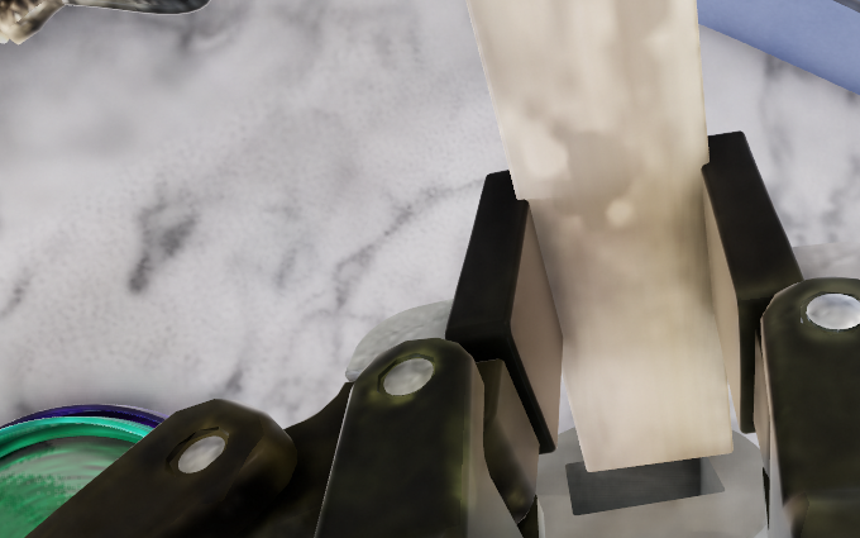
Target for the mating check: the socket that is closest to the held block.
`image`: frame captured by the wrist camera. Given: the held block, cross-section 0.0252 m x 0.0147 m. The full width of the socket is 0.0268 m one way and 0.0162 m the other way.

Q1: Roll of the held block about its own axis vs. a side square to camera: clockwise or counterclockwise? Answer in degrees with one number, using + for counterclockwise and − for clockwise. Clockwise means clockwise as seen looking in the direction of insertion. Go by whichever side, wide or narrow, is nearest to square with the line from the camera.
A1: -2
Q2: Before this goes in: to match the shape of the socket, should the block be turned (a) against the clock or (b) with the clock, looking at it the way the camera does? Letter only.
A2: a
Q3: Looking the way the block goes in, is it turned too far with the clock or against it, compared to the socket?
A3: With it
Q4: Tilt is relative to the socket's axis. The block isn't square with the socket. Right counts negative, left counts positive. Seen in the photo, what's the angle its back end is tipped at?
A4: 5°
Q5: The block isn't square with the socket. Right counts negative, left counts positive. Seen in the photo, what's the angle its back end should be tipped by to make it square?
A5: -5°
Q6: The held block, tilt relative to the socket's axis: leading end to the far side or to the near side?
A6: Far side
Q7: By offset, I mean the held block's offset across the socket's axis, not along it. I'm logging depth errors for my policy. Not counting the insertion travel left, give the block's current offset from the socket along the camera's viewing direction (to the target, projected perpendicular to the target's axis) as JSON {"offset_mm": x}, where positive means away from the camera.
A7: {"offset_mm": 1.8}
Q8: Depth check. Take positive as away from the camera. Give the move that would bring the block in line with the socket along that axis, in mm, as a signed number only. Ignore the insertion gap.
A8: -1.8
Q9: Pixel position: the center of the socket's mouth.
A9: (641, 477)
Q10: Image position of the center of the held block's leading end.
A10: (657, 437)
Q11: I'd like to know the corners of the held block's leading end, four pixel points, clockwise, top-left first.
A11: (589, 423), (721, 404), (734, 454), (586, 474)
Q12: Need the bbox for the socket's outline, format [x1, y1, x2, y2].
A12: [564, 443, 726, 516]
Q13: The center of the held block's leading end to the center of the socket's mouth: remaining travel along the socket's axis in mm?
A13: 7.0 mm
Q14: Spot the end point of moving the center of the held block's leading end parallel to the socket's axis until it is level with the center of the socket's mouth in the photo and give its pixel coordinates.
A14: (658, 470)
